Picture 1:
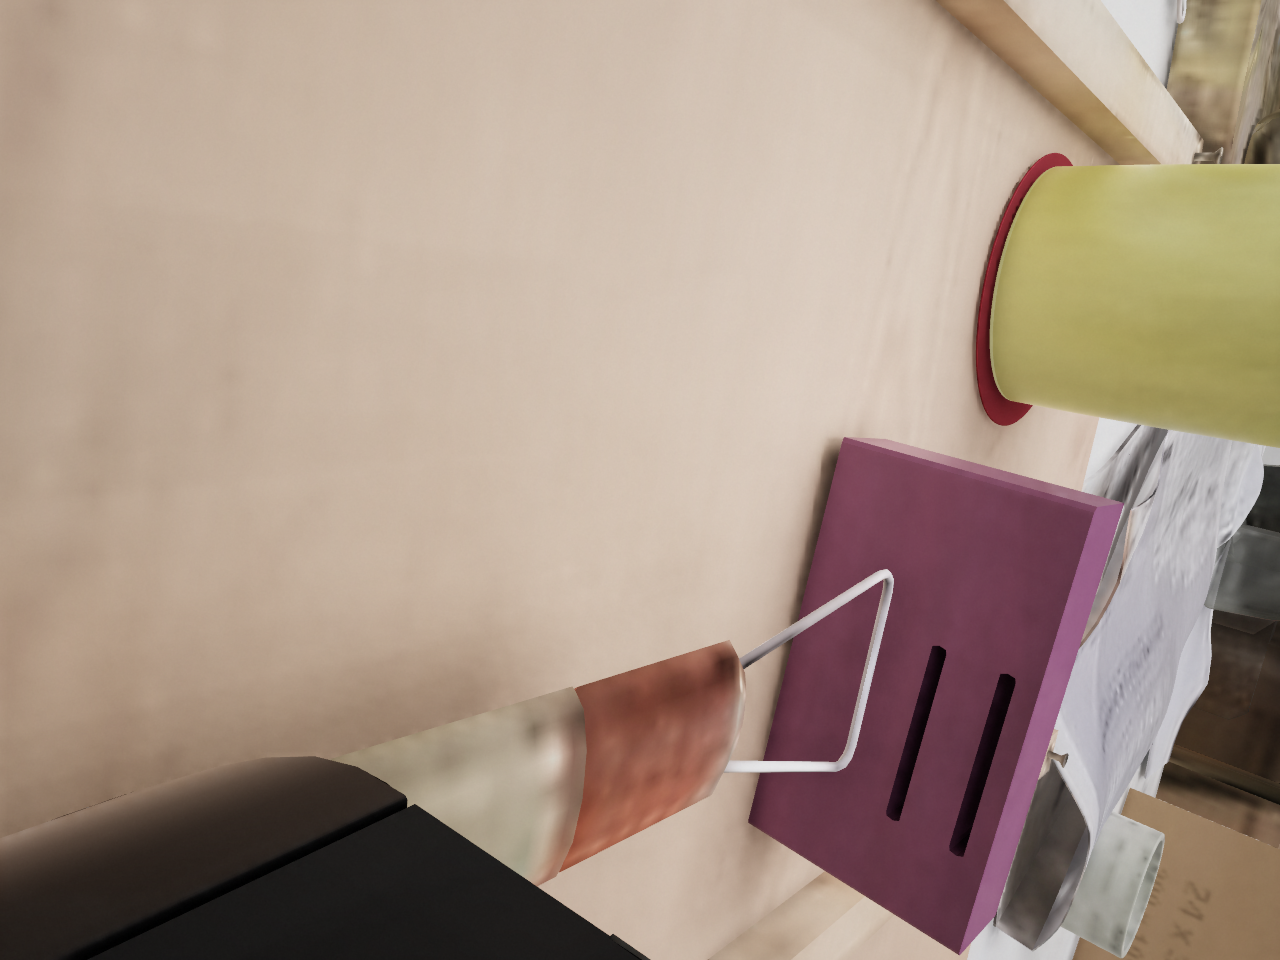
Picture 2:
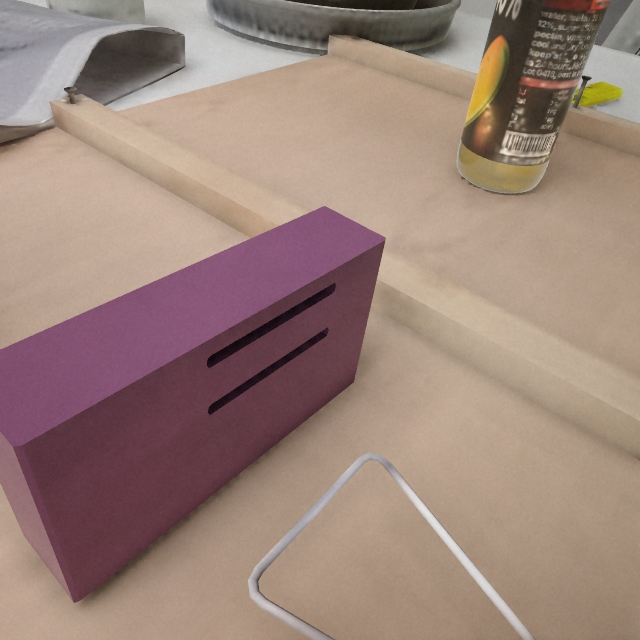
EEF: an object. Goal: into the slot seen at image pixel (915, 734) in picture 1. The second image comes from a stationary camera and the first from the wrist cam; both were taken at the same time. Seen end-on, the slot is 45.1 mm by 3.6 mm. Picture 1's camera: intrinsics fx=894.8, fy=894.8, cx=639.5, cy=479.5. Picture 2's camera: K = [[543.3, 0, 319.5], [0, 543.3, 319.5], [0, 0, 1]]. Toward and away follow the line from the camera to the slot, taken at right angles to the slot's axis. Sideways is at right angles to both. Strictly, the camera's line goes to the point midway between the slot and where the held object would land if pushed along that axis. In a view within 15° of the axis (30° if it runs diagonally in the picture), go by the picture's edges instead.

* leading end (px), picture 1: [871, 667]
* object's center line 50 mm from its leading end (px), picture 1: [722, 732]
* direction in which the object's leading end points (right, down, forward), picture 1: [0.67, -0.05, 0.74]
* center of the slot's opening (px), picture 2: [274, 367]
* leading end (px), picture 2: [310, 507]
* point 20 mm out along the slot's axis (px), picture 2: [330, 409]
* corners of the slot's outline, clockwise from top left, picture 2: [207, 406], [329, 326], [327, 335], [207, 416]
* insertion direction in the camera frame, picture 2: [-0.75, -0.49, 0.45]
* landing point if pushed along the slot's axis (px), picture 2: [205, 415]
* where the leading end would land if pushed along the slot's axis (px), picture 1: [938, 641]
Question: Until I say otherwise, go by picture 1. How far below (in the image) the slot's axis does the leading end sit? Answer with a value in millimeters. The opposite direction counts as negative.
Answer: -16
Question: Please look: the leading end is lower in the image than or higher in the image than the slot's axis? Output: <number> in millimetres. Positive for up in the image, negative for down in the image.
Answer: 16
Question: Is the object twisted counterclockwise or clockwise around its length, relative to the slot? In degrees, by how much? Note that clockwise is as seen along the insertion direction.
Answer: counterclockwise, 1 degree
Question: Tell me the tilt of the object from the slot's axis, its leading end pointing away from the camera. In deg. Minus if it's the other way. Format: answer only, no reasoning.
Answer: -3
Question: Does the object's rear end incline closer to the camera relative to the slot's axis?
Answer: no
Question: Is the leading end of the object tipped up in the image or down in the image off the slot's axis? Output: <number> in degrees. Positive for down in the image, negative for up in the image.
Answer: -1
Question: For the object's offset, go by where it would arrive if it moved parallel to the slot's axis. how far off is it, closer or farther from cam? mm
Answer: closer, 17 mm
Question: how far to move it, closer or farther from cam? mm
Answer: farther, 17 mm
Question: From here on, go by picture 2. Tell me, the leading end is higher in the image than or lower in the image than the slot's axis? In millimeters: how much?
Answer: lower, 20 mm
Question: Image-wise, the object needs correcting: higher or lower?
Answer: Higher
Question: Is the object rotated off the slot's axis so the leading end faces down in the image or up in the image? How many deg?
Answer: down, 2 degrees
